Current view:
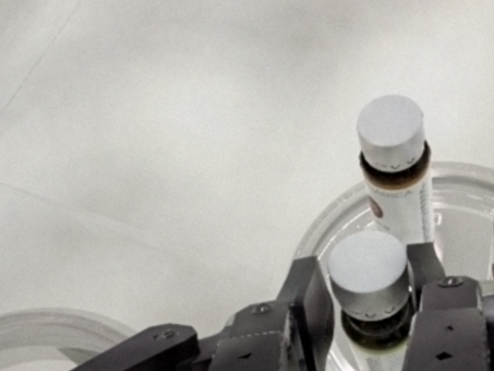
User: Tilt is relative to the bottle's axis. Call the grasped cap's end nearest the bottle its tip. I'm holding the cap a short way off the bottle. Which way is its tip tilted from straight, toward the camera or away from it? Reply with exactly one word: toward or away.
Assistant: toward
